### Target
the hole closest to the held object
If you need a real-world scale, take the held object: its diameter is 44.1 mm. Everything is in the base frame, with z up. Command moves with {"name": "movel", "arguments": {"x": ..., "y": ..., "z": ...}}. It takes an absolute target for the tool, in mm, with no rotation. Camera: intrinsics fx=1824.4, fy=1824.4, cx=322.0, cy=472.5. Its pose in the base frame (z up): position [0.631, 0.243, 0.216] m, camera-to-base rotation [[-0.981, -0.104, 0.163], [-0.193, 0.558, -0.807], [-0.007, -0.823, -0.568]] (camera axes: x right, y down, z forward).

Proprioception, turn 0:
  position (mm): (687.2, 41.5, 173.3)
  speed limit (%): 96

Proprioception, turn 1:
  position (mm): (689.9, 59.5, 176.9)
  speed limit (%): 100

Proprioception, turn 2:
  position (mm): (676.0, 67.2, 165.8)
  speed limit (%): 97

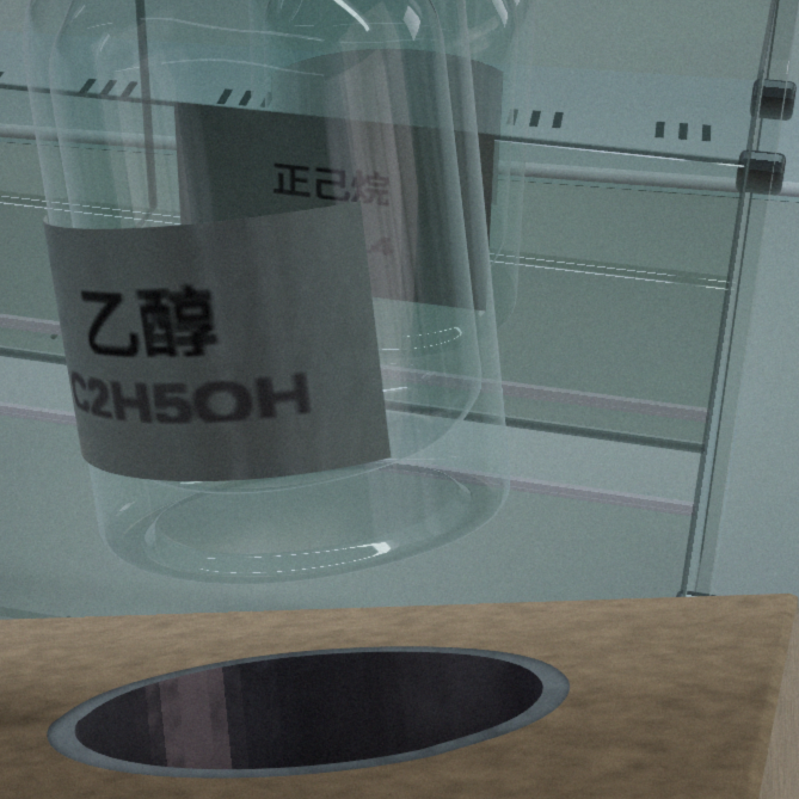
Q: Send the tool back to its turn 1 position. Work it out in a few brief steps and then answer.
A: Now at (676.0, 67.2, 165.8)
Move by (13.9, -7.7, 11.1)
x: 676.0 + 13.9 = 689.9
y: 67.2 - 7.7 = 59.5
z: 165.8 + 11.1 = 176.9
Answer: {"name": "movel", "arguments": {"x": 689.9, "y": 59.5, "z": 176.9}}
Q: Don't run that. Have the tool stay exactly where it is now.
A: {"name": "movel", "arguments": {"x": 676.0, "y": 67.2, "z": 165.8}}
